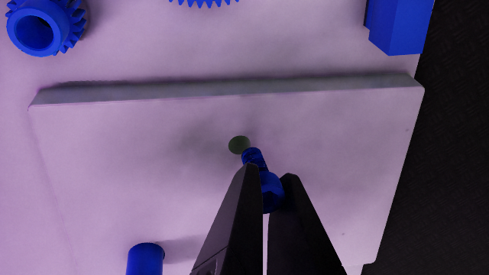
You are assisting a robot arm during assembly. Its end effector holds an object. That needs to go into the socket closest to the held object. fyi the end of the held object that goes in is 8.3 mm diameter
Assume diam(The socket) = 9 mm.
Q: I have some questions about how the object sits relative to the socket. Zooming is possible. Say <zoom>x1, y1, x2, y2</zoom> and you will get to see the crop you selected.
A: <zoom>190, 110, 310, 230</zoom>
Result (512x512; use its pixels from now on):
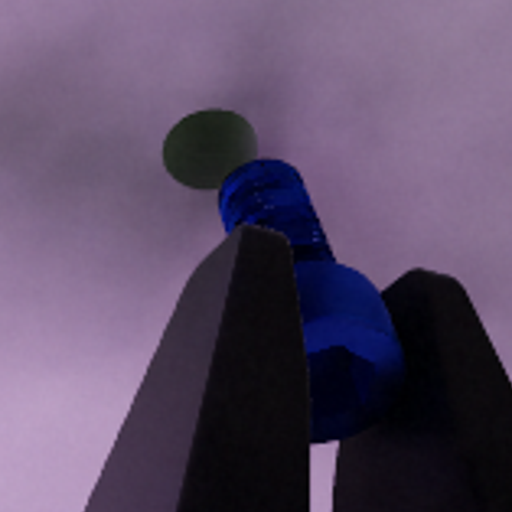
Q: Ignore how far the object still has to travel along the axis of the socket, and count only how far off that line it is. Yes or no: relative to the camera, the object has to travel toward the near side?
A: Yes
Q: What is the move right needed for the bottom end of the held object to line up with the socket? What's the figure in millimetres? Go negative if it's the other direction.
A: -3.5
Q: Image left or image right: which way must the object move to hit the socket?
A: Image left
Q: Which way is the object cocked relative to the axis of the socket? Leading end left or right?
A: Left
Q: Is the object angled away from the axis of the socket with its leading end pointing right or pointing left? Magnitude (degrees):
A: Left, 2°
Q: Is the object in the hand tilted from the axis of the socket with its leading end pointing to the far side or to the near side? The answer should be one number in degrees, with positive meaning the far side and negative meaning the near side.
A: 2
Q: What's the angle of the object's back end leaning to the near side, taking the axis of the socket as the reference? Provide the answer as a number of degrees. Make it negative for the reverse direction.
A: 2
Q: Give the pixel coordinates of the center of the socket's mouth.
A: (211, 150)
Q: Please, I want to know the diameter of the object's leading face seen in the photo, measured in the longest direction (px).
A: 89 px
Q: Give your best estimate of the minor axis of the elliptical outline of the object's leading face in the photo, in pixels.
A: 73 px
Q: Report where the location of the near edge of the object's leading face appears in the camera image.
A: (251, 156)
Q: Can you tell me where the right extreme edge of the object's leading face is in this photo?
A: (303, 181)
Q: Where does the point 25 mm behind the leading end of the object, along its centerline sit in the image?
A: (314, 360)
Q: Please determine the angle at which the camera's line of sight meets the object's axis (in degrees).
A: 35°
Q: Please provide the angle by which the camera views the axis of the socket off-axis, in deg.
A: 35°
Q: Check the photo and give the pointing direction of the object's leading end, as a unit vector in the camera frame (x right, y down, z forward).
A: [-0.16, -0.50, 0.85]
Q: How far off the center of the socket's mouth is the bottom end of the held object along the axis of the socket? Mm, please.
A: 5.1 mm
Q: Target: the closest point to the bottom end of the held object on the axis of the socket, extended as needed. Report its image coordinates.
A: (218, 181)
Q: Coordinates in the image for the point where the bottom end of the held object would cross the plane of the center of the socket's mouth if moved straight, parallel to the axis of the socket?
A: (251, 162)
